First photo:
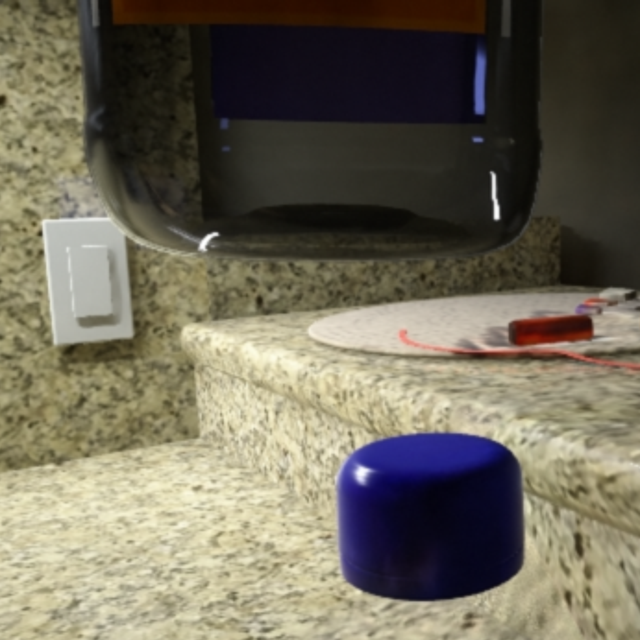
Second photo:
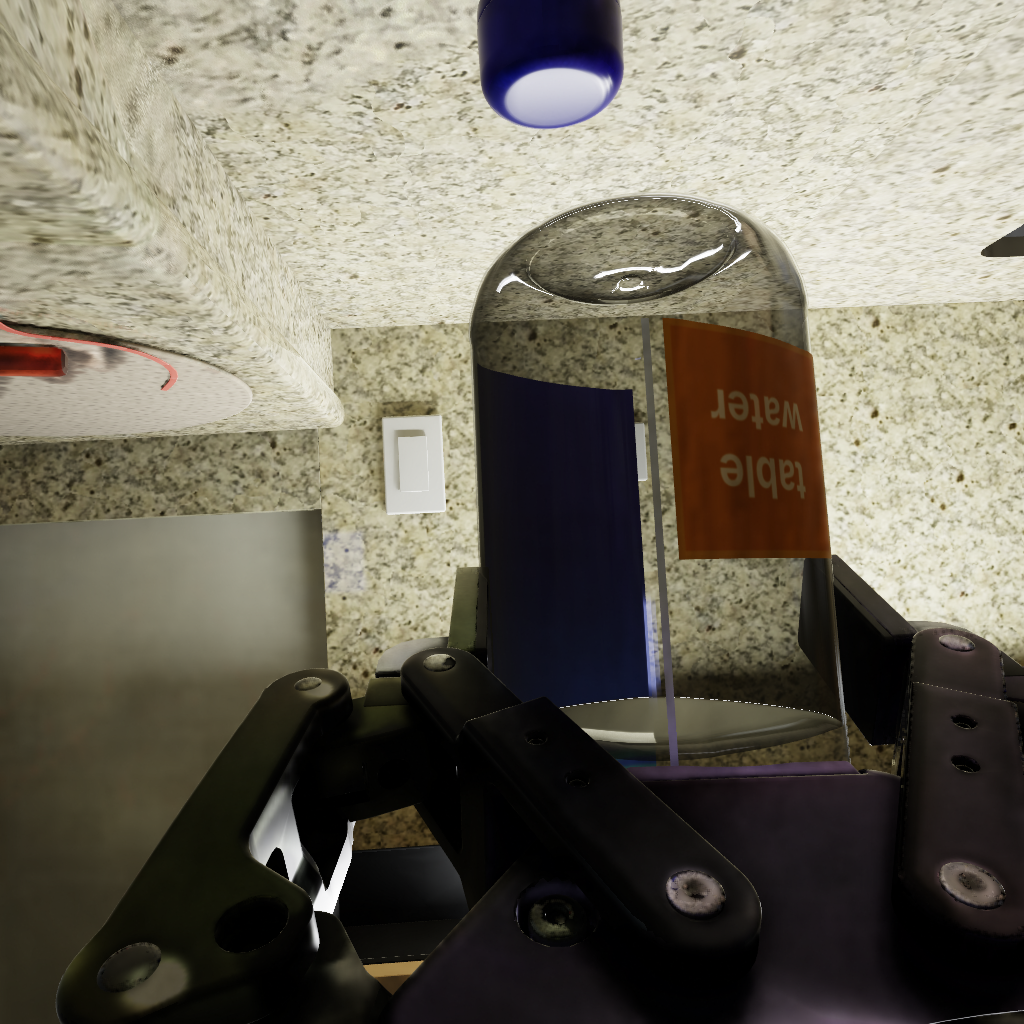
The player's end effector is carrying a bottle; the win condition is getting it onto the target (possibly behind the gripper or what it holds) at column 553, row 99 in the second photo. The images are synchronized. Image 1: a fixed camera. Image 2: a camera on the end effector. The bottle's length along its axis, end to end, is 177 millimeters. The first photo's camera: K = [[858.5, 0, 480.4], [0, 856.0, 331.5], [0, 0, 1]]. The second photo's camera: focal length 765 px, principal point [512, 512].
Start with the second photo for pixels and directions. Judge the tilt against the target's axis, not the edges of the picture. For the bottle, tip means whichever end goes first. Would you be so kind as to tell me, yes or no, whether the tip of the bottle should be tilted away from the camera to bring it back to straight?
No

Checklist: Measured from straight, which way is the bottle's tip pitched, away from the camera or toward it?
The tip is pitched 3.6° away from the camera.

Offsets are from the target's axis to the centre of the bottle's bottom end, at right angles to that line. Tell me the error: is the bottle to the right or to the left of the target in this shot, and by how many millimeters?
To the right, 14.1 millimeters

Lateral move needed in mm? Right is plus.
-14.1 mm

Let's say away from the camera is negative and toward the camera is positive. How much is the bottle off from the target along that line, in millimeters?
-3.9 mm
